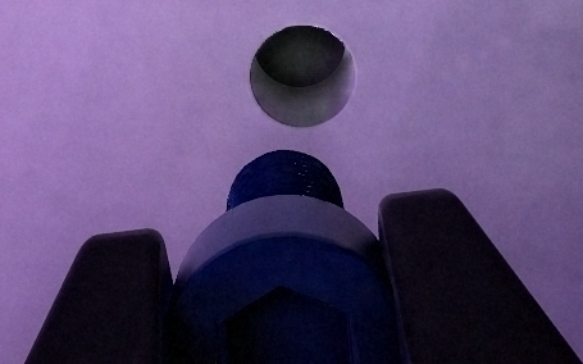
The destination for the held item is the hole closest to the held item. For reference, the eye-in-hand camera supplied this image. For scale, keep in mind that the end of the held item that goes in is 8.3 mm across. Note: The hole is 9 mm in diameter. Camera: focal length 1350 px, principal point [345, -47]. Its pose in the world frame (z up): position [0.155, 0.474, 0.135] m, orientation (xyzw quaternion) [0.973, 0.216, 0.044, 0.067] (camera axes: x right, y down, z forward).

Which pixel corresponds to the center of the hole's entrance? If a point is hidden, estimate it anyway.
[302, 76]

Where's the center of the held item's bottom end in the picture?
[284, 204]

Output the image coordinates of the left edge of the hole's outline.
[250, 77]

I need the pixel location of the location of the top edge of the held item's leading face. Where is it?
[284, 147]

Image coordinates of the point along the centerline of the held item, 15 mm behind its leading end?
[283, 269]

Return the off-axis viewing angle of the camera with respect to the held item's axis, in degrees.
15

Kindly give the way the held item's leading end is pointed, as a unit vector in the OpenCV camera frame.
[-0.04, -0.08, 1.00]

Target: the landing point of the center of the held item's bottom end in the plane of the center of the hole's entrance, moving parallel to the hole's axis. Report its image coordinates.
[281, 119]

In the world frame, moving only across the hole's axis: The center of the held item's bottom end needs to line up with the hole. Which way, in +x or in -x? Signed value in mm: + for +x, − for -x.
0.0

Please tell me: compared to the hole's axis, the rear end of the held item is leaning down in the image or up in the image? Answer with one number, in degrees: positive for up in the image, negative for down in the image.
+4

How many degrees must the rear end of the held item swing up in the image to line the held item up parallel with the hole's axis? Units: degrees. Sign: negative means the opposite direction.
-4

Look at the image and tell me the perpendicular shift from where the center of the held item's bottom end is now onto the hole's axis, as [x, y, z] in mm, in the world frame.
[0.0, 4.3, 0.0]

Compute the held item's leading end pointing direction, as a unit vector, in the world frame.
[0.05, -0.06, -1.00]

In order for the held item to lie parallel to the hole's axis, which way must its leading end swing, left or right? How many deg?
1° left

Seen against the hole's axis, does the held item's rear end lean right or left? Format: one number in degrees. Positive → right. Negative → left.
-1

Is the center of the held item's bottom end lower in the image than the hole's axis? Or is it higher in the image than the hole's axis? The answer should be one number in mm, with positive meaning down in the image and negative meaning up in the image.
+3.9

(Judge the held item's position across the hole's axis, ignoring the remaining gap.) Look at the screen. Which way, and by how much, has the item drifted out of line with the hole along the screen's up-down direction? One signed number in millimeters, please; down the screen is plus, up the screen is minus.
+3.9 mm
